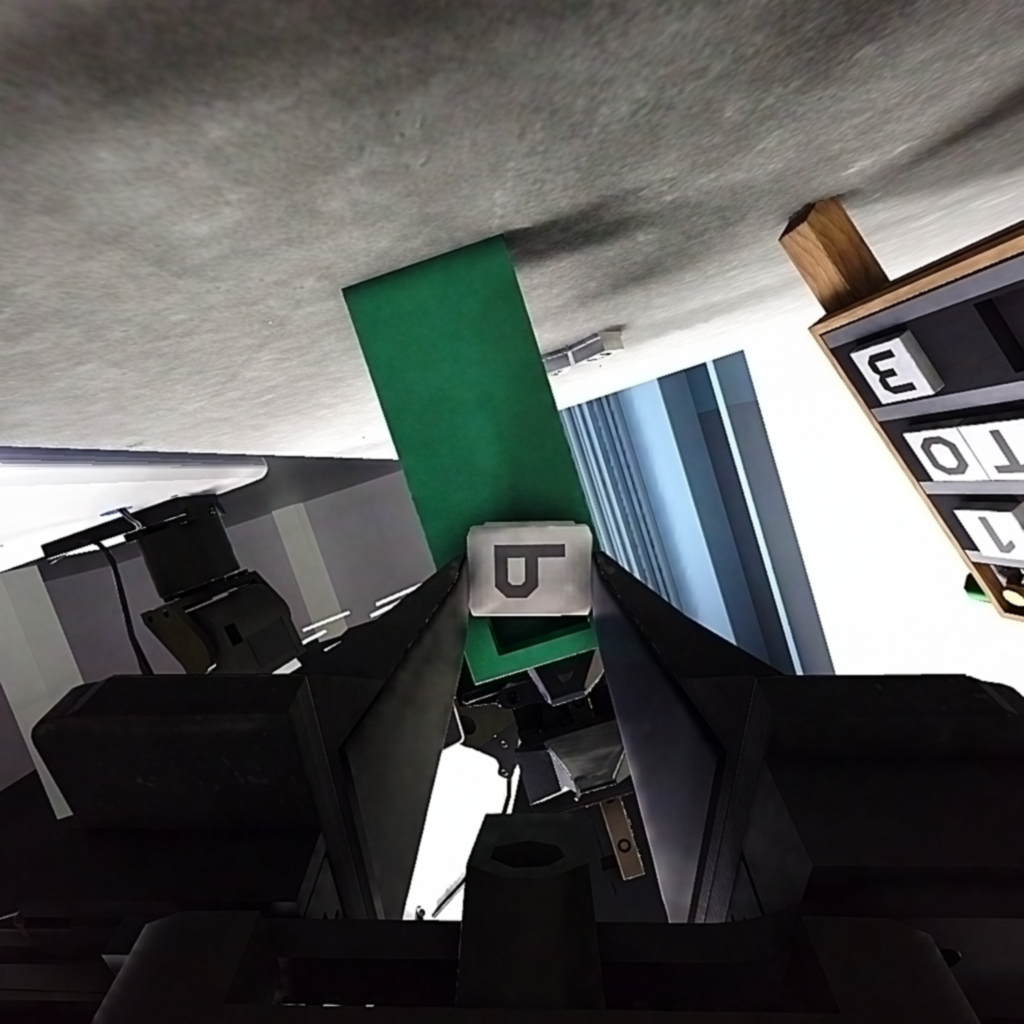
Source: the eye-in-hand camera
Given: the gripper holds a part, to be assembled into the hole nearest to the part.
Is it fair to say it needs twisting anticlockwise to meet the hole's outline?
Yes
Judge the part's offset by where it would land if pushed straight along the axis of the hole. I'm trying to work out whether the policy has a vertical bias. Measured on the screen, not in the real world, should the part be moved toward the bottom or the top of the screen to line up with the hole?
Bottom
